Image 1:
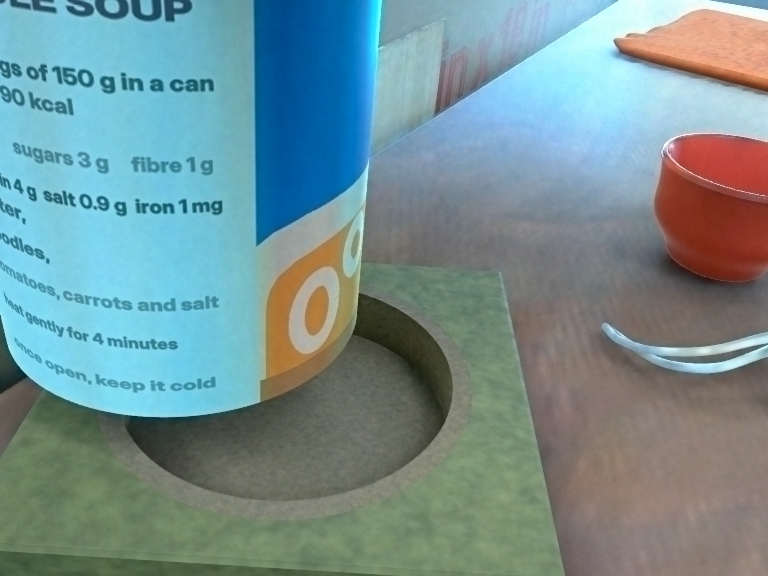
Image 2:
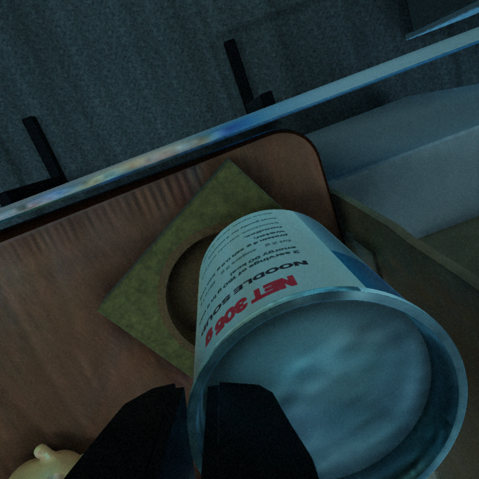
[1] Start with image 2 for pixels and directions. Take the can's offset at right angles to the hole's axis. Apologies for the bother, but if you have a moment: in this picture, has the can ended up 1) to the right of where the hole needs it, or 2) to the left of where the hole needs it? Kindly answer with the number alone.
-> 1
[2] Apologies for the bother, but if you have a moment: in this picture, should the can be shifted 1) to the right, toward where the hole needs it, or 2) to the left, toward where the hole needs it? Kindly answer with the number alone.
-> 2
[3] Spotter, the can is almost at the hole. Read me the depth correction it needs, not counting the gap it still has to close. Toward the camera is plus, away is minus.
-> -7 mm
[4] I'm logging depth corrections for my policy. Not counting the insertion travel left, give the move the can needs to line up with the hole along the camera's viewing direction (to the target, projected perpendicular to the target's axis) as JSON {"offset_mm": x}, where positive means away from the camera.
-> {"offset_mm": 7}
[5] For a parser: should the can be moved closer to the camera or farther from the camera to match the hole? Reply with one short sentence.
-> It should be moved farther from the camera.
